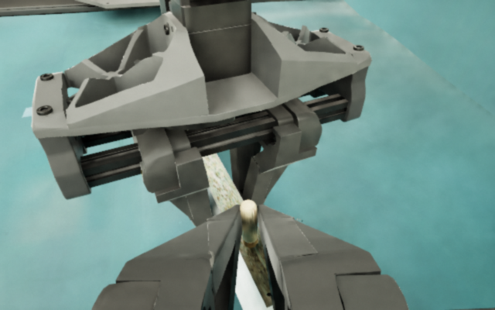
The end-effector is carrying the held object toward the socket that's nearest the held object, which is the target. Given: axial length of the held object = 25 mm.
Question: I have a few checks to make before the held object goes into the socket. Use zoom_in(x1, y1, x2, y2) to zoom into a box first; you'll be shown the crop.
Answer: zoom_in(180, 170, 280, 270)
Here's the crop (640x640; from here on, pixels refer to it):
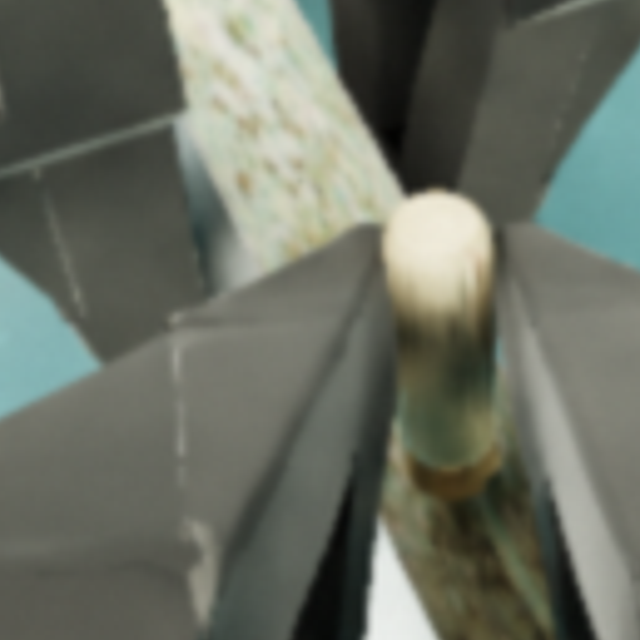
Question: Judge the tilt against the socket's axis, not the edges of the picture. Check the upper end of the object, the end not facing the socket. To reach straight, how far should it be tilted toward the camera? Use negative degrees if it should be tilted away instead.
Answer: 4°
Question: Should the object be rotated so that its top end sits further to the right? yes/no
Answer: yes
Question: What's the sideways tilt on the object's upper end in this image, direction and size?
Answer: Left, 4°
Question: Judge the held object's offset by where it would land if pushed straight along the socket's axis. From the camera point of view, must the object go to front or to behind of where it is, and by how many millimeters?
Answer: To behind, 2.5 mm
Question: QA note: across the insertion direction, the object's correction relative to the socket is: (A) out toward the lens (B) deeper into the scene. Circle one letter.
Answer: B
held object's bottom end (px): (449, 440)
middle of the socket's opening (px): (451, 455)
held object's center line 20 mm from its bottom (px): (438, 263)
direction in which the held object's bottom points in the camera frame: [0.05, 0.80, 0.60]
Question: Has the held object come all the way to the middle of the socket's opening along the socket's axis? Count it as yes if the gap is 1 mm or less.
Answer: no
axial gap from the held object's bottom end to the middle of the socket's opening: 5.7 mm
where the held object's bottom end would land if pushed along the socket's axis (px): (447, 481)
